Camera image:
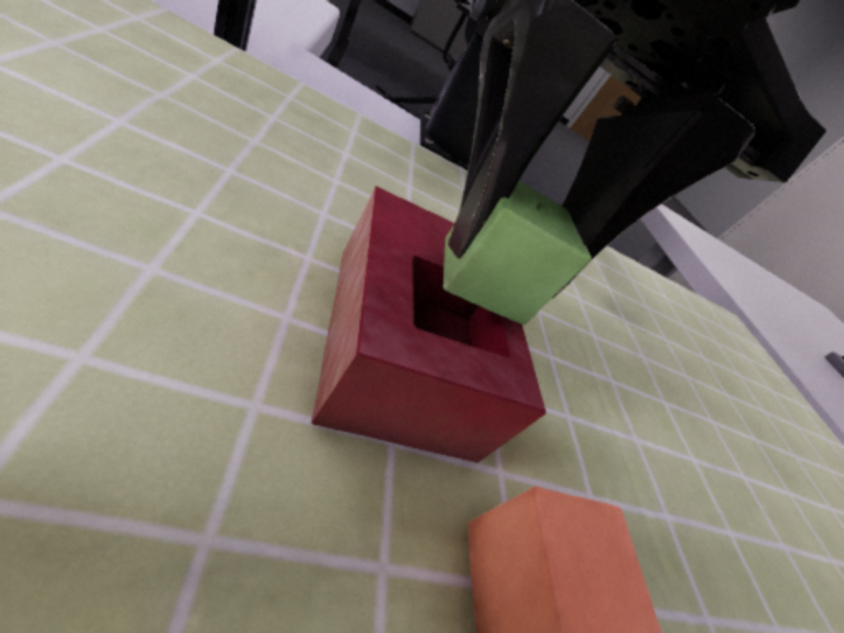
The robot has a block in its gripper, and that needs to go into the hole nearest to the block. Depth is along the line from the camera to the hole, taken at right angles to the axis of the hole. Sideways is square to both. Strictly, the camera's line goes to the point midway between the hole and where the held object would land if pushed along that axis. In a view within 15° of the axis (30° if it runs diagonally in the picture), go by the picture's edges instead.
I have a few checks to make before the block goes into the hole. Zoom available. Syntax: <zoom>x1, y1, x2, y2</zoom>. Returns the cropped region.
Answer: <zoom>350, 200, 590, 440</zoom>
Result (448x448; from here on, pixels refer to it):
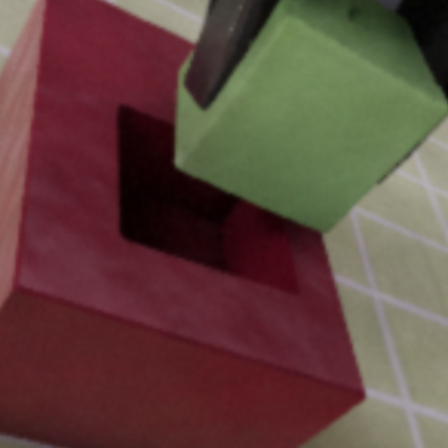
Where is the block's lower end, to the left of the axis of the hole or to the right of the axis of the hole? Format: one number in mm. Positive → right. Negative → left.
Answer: 0.7
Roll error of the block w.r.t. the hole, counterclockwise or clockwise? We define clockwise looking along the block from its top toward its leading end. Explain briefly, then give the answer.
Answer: Across its leading end, its midline runs from (176, 112) to (319, 184)
Matched to the hole, that would run from (176, 118) to (317, 178)
So it's rolled about 6° clockwise
So: Clockwise
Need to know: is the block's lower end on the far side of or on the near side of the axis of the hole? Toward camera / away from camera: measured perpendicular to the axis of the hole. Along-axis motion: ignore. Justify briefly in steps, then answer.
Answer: Leading end at (250, 149), hole at (206, 196)
Gap along the axis ≈ 4.8 mm
Pushed straight in, it lands at (237, 165)
Its miss has a component of 43.5 px to the far side
Scale that way ≈ 2.61 px/mm
Offset = 43.5 / 2.61 = 16.7 mm
So: Far side
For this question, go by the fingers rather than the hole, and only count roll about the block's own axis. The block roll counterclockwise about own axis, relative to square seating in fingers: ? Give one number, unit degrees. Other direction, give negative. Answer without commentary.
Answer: -1
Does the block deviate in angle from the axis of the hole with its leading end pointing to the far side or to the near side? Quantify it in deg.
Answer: 0°
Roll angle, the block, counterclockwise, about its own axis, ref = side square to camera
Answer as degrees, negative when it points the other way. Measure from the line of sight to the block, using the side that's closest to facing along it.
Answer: 25
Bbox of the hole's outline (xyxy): [117, 100, 304, 301]
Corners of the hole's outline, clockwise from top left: (117, 100), (272, 166), (304, 301), (119, 236)
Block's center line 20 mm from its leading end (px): (309, 77)
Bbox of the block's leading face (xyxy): [174, 67, 329, 240]
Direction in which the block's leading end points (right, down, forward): [-0.48, 0.63, 0.61]
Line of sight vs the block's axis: 62°
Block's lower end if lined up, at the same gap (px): (220, 180)
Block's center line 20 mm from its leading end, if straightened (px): (309, 77)
